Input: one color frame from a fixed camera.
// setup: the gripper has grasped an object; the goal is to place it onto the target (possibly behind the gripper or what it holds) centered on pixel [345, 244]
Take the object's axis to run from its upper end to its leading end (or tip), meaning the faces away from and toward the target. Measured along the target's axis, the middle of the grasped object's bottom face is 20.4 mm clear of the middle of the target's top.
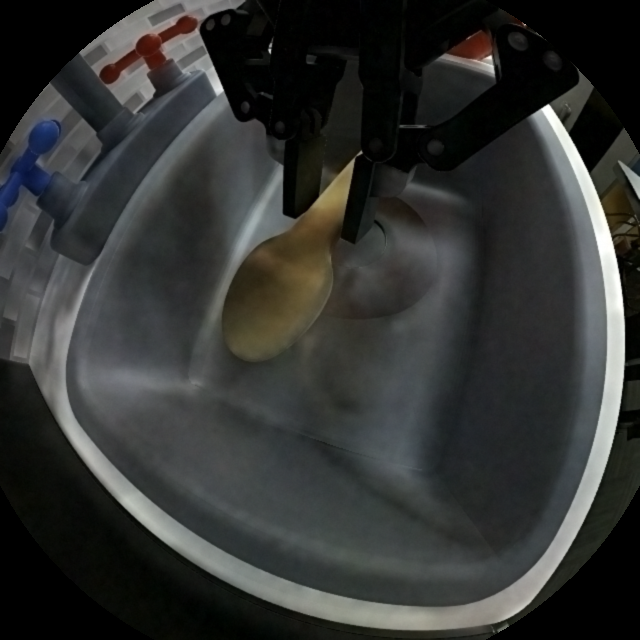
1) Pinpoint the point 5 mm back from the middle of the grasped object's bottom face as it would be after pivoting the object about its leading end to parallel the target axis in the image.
(338, 210)
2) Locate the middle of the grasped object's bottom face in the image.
(339, 216)
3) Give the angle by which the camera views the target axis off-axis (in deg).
31°
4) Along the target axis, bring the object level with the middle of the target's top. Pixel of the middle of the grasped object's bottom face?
(342, 238)
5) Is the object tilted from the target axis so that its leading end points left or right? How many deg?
left, 1°
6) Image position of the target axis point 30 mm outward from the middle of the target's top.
(340, 210)
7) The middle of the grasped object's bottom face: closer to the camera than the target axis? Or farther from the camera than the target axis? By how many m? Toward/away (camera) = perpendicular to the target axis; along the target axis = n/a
farther, 0.0043 m
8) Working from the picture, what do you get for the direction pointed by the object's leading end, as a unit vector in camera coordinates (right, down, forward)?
[0.14, 0.25, 0.96]
